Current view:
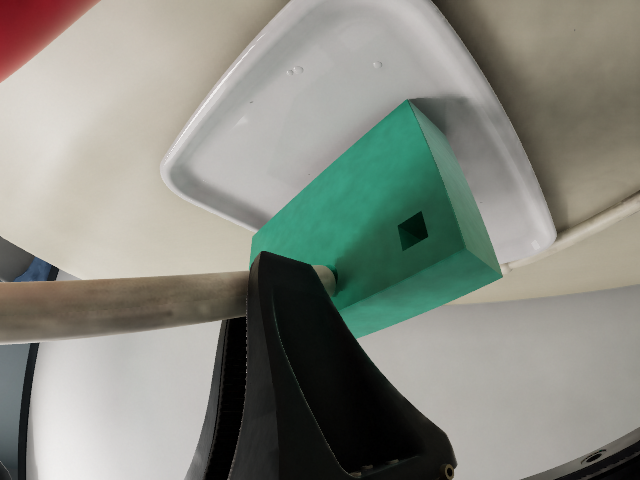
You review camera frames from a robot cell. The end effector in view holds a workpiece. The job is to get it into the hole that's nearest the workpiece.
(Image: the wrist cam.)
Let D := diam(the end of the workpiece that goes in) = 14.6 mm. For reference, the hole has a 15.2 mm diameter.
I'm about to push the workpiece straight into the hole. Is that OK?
Not yet. Swing the workpiece's rear end 18.4° up in the image and 14.6° away from the camera, pivoting on its leading end. Move the workpiece 3.2 mm away from the camera. Then guide it straight in.
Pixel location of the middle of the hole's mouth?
(325,281)
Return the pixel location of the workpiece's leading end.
(324,282)
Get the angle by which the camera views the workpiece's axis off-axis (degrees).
42.9°
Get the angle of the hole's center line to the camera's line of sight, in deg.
54.0°
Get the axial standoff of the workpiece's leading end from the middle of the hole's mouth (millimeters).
2.5 mm
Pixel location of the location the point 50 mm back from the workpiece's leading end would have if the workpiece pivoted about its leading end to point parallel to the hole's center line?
(208,239)
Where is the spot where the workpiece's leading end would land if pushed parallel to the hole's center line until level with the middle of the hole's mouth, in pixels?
(329,284)
